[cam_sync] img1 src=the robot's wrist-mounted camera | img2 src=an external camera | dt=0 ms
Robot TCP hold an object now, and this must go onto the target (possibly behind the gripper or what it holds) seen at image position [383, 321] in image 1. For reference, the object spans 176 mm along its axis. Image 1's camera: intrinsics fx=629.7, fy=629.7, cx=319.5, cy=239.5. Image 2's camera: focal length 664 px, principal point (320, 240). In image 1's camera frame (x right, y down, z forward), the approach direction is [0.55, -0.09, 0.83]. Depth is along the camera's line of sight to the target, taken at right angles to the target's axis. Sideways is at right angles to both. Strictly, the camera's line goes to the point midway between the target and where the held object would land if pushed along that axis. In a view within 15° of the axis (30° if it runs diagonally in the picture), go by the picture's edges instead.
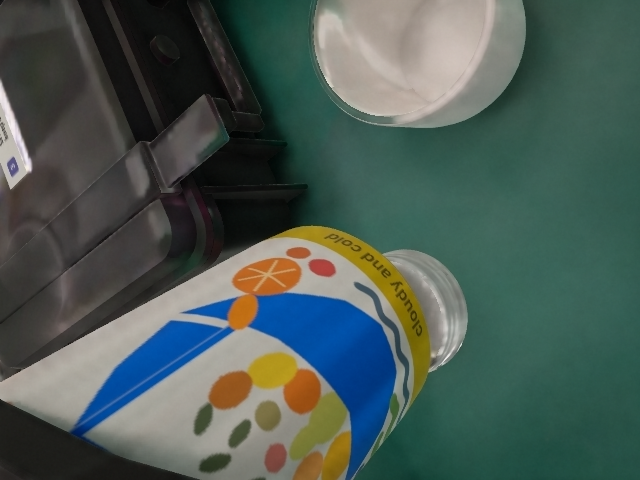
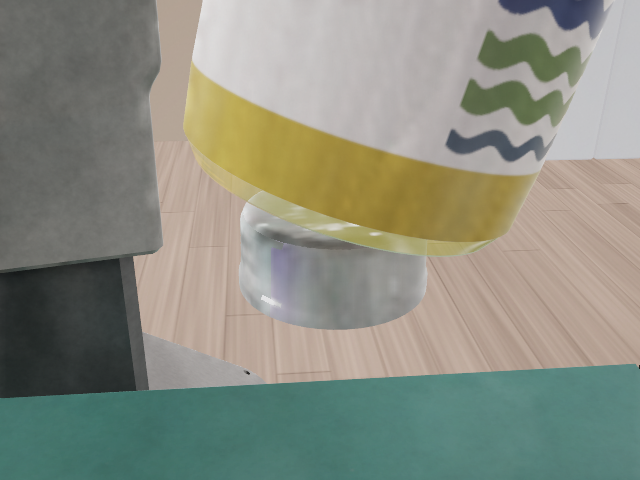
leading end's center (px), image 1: (340, 318)
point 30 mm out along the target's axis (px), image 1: (331, 343)
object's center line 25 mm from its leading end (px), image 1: (292, 359)
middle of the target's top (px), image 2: (334, 206)
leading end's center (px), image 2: (344, 183)
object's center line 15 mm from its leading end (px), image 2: (368, 108)
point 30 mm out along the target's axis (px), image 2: (338, 61)
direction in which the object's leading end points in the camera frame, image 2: [-0.28, 0.89, 0.37]
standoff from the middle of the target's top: 9.0 mm
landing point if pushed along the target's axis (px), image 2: (343, 226)
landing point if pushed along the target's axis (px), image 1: (355, 313)
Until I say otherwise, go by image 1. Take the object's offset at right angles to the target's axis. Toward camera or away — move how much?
8.5 mm toward the camera.
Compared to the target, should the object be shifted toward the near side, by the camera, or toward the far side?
Toward the near side, 8.5 mm.
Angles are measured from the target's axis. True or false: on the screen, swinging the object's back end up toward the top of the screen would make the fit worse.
False
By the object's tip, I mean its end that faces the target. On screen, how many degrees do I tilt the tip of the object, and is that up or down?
13°, down
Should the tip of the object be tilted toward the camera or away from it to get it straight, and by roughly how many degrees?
Away from the camera, 9°
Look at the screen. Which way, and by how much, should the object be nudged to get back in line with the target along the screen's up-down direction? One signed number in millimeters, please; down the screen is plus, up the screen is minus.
+5.6 mm
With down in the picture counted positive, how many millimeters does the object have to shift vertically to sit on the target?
5.6 mm
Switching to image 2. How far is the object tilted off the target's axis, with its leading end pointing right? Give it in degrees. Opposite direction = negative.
-15
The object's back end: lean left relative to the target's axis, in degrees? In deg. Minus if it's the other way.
-15
